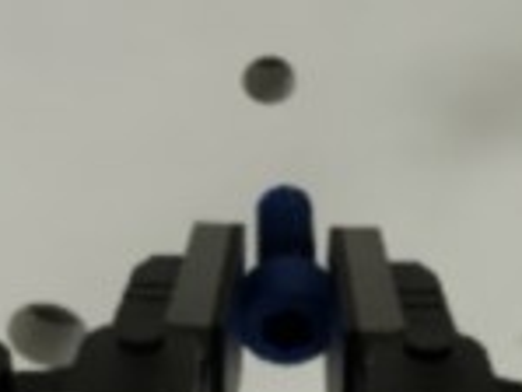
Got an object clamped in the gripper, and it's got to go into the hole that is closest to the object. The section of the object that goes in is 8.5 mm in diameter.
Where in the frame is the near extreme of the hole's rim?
[269, 57]
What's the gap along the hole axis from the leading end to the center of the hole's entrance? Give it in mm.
32.0 mm
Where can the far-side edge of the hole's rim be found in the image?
[269, 104]
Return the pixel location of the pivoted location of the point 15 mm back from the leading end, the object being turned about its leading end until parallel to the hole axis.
[284, 266]
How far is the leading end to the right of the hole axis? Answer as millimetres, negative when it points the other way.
+2.6
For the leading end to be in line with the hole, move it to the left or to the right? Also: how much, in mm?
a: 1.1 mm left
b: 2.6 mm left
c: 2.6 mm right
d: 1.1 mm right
b
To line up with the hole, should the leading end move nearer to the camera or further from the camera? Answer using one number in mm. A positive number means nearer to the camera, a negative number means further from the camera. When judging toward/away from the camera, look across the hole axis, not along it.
+4.2
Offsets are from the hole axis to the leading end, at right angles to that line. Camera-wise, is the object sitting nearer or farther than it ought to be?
farther
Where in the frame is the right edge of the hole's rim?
[295, 81]
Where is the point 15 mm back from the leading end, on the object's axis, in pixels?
[285, 267]
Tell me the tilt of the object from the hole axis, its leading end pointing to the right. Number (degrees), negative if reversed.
-1
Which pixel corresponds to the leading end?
[284, 206]
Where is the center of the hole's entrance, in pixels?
[269, 80]
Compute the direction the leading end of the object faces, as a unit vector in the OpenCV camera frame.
[-0.02, -0.40, 0.91]
